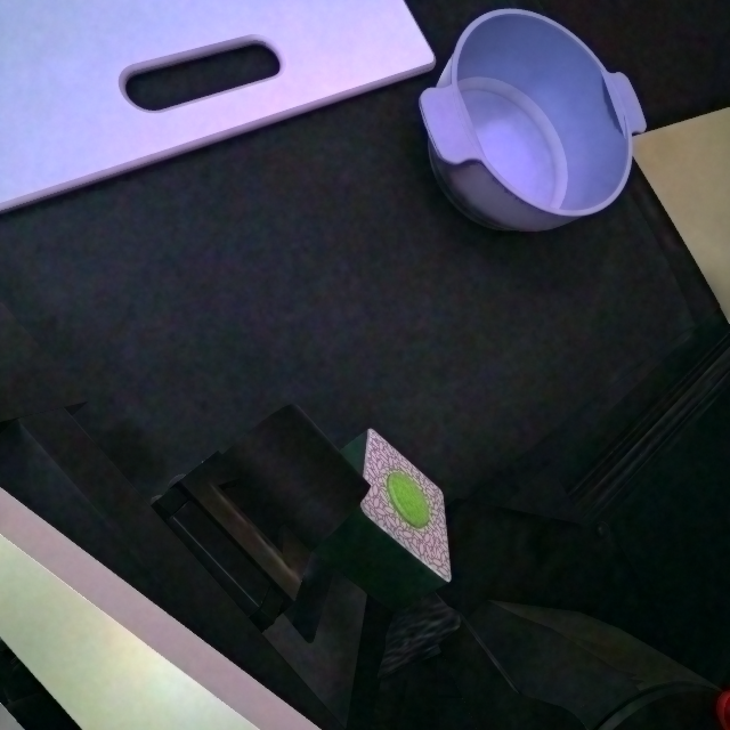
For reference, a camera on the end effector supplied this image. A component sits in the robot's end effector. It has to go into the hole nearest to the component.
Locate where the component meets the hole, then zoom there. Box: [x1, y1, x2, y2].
[130, 320, 540, 730]
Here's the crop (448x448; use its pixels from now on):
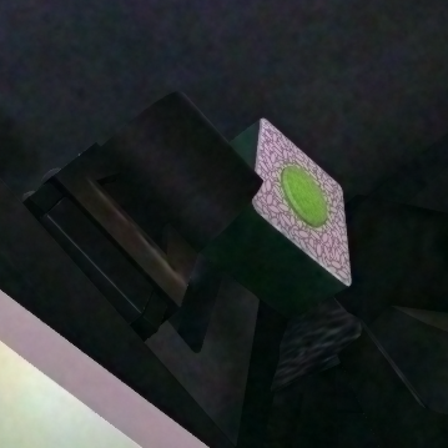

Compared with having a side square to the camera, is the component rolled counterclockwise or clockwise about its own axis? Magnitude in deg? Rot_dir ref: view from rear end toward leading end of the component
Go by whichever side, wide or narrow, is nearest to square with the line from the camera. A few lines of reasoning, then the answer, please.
Across its leading end, its midline runs from [202, 194] to [292, 265]
Square to the camera, that would run from [217, 175] to [284, 291]
So it's rolled about 35° counterclockwise
Final answer: counterclockwise, 35°

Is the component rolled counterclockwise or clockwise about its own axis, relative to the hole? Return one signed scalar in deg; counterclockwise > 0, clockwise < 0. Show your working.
Across its leading end, its midline runs from [202, 194] to [292, 265]
Matched to the hole, that would run from [206, 184] to [291, 277]
So it's rolled about 14° counterclockwise
Final answer: 14

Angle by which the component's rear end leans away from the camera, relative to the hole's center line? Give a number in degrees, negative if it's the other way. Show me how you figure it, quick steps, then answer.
If it were straight, the component would be seen about 67° from end-on
It's seen about 56° from end-on
Its rear end leans 67 - 56 = 11° towards the camera, so its leading end points away from the camera
Final answer: -11

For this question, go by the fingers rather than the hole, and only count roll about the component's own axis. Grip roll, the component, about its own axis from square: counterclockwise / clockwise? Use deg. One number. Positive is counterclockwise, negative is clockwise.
16

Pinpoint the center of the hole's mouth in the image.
[174, 254]

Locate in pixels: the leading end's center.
[249, 231]

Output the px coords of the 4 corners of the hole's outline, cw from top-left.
[154, 171], [226, 264], [199, 360], [104, 241]

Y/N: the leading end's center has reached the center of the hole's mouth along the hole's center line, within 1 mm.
no

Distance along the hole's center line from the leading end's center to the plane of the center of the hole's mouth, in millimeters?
25.0 mm

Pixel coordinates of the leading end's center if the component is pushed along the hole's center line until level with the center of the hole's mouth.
[182, 271]
